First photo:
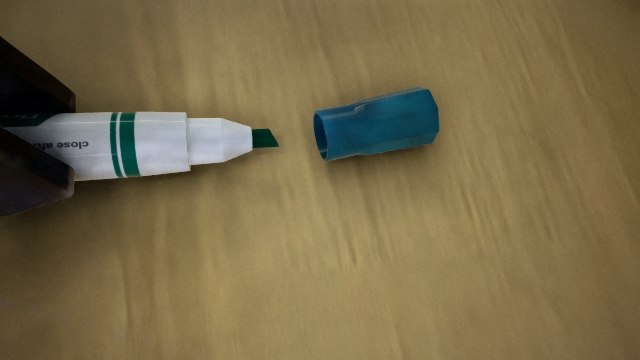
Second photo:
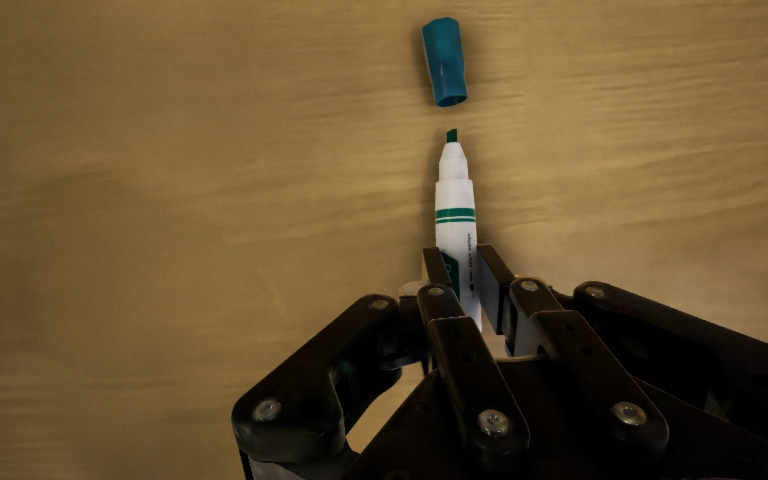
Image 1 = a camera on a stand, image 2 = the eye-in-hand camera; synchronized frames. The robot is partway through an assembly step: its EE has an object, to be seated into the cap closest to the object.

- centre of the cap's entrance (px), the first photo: (320, 136)
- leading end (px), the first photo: (278, 140)
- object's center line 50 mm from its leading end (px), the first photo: (87, 149)
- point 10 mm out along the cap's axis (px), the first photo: (286, 143)
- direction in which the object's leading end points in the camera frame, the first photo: [0.98, -0.06, 0.20]
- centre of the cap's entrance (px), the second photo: (451, 101)
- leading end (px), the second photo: (452, 128)
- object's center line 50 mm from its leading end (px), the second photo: (457, 240)
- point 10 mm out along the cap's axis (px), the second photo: (455, 123)
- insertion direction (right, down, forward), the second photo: [-0.17, -0.99, 0.00]
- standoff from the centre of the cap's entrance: 12 mm
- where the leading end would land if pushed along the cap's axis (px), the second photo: (448, 102)
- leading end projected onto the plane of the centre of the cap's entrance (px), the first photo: (318, 132)
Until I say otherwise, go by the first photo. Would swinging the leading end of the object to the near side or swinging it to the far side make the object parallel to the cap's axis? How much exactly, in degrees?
far side, 1°
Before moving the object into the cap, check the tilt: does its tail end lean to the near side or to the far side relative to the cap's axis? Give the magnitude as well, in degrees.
far side, 1°
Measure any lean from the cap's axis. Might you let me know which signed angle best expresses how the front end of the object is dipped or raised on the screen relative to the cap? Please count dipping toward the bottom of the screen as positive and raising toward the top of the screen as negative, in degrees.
+9°
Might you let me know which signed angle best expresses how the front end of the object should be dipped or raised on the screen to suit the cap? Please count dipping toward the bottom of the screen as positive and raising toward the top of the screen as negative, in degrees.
-9°
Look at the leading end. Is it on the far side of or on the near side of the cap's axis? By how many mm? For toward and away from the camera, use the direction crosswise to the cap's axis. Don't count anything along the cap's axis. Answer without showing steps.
far side, 1 mm
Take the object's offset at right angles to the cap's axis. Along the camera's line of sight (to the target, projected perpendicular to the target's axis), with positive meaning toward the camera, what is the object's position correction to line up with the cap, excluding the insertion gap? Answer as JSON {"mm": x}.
{"mm": 1}
